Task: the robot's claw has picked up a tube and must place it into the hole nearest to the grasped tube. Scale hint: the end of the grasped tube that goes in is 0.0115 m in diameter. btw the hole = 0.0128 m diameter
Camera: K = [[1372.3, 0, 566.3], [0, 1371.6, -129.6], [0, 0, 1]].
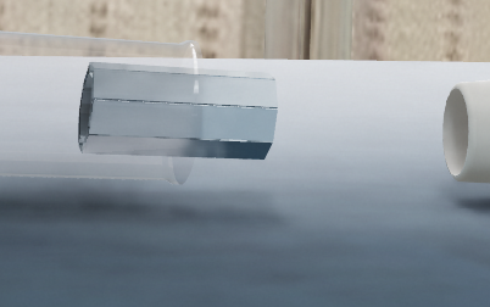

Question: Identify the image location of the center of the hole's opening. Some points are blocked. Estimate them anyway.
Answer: (455, 131)
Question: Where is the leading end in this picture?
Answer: (266, 115)
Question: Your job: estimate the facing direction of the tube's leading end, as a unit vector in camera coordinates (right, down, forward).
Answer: [0.89, 0.13, 0.44]
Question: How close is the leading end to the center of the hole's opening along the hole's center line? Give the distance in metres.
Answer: 0.0283 m
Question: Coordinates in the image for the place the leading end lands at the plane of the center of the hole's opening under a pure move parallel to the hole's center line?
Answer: (457, 114)
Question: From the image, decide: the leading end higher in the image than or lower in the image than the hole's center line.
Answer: Higher
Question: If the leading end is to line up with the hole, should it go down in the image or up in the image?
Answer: Down
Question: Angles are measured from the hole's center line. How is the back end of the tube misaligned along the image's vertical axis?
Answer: Tilted up
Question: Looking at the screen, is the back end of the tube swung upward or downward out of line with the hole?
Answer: upward
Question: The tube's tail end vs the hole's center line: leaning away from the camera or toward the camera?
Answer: Toward
